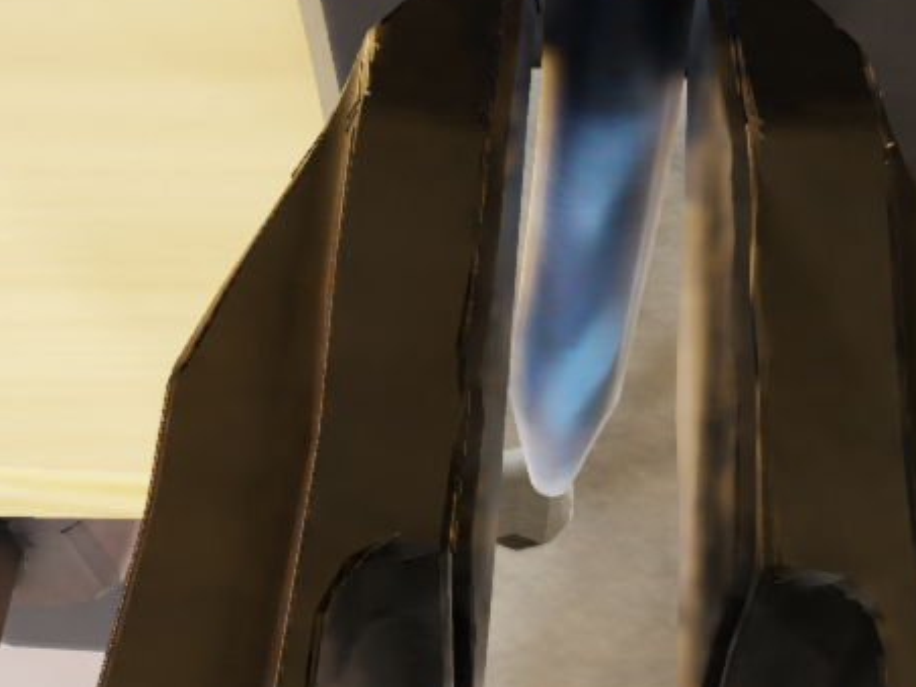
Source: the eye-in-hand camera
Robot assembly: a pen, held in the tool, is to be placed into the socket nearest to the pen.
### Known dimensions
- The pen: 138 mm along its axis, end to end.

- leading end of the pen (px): [551, 477]
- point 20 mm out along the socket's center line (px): [527, 401]
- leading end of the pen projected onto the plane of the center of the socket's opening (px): [549, 497]
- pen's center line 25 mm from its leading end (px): [564, 348]
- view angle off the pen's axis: 26 deg
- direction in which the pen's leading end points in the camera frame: [-0.06, 0.59, 0.80]
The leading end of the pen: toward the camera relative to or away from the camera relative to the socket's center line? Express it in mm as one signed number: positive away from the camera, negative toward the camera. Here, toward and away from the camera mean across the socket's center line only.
+0.4
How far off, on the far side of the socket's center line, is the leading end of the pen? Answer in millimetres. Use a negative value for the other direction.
+0.4
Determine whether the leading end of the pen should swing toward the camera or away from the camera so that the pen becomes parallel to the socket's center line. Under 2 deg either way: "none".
none
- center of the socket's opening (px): [519, 497]
